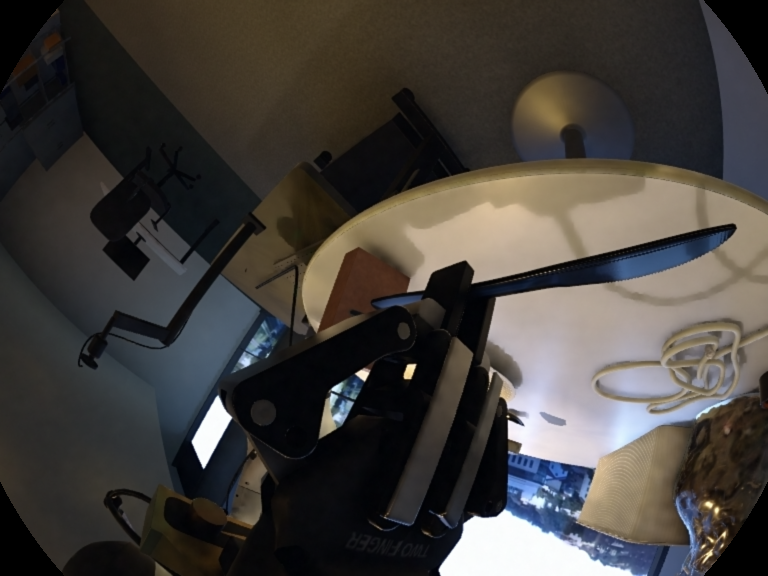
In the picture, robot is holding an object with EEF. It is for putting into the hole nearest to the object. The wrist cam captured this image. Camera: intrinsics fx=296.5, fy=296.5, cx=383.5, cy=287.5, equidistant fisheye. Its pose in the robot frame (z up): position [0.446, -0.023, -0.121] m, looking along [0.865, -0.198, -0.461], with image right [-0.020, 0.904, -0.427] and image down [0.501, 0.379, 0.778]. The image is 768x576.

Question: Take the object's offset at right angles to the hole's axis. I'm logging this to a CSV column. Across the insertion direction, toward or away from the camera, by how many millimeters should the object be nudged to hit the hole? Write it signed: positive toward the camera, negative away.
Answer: -2.8

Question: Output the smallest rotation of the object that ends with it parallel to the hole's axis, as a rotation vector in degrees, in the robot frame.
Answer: [0, 0, 1]

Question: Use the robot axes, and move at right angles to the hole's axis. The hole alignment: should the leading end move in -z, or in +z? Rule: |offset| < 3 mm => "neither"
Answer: neither

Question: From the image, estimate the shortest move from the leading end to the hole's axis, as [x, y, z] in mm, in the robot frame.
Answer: [3.6, 4.4, 2.1]

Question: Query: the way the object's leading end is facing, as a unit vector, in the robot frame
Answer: [0.77, -0.64, 0.00]

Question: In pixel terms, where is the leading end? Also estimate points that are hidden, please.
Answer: (376, 308)

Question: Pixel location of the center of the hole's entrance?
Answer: (363, 318)

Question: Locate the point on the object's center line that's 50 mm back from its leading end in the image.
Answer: (432, 298)

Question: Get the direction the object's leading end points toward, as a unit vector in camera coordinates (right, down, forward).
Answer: [-0.59, 0.15, 0.79]

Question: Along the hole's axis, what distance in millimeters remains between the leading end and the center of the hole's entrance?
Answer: 22.5 mm

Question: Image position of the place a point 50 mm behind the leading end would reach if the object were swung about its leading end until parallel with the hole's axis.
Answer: (432, 298)

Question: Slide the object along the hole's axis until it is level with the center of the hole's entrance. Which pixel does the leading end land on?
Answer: (358, 311)
